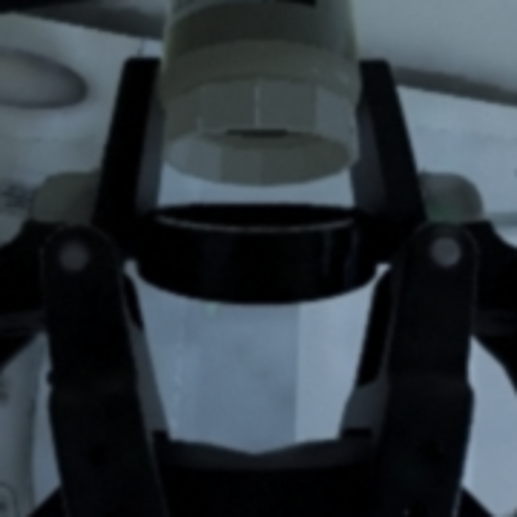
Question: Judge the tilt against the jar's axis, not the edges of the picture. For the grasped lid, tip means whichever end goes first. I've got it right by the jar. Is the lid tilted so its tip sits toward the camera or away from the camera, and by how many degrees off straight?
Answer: Tip toward the camera, 19°
